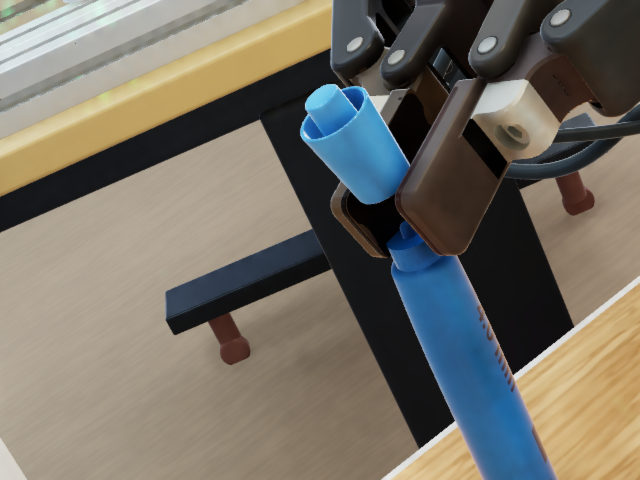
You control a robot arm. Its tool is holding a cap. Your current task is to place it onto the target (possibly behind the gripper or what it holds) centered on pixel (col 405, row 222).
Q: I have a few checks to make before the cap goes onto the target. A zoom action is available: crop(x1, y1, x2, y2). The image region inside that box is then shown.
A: crop(280, 50, 490, 260)
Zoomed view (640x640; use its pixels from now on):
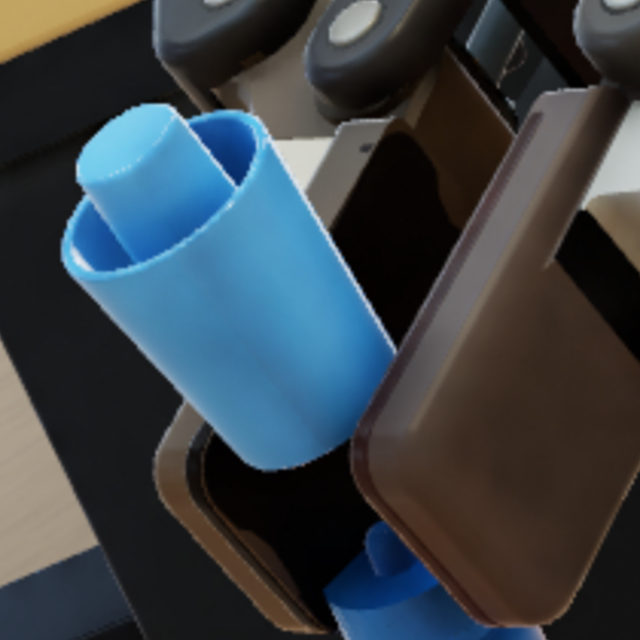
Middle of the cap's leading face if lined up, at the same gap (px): [319, 388]
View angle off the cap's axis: 60°
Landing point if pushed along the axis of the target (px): [381, 543]
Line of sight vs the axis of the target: 63°
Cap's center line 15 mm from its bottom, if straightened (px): [244, 237]
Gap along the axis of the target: 0.0130 m
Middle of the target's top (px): [381, 527]
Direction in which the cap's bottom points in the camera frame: [0.54, 0.68, 0.50]
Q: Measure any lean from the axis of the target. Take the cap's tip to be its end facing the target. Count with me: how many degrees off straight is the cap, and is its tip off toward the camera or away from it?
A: 5 degrees, away from the camera.
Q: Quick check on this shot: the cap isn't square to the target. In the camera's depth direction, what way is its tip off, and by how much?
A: Away from the camera, 5°
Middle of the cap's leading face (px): [319, 403]
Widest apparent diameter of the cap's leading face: 192 px
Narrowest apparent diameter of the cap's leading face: 95 px
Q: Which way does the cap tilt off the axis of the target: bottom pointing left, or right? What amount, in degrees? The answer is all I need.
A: 11° right
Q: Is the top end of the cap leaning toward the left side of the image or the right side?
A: Left side
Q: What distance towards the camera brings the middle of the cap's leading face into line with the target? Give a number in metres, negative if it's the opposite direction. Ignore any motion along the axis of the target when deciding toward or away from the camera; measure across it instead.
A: -0.0025
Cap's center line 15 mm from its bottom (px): [213, 262]
